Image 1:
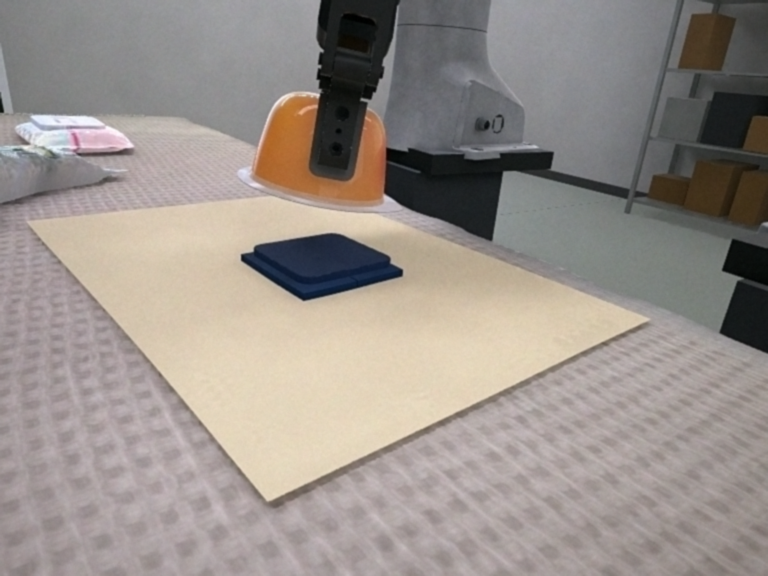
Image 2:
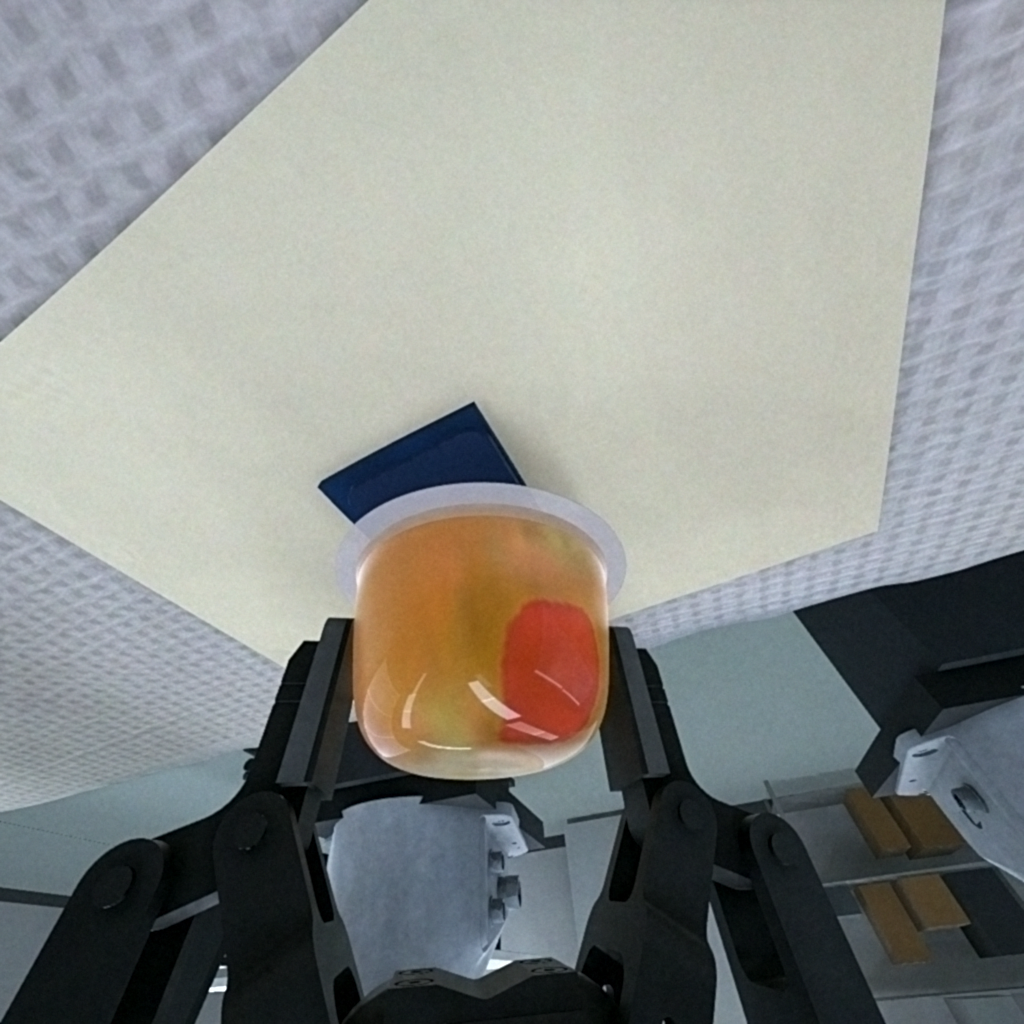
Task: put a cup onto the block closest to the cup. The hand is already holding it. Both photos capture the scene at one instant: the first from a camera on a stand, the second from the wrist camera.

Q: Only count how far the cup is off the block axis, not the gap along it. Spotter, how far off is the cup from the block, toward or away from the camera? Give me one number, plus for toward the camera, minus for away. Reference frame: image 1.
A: -10.6 mm
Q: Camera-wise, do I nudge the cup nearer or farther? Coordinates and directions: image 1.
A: nearer
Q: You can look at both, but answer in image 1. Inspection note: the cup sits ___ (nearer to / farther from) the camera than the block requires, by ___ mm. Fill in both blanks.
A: Farther from, 10.6 mm
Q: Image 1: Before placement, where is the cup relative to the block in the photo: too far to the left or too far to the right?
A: It's too far to the left.
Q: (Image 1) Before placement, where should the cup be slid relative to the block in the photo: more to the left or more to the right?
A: It should be slid more to the right.
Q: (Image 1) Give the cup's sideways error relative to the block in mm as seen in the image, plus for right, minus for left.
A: -1.4 mm
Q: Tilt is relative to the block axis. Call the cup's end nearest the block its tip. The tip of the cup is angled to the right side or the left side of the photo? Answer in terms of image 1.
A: It is angled to the left side.
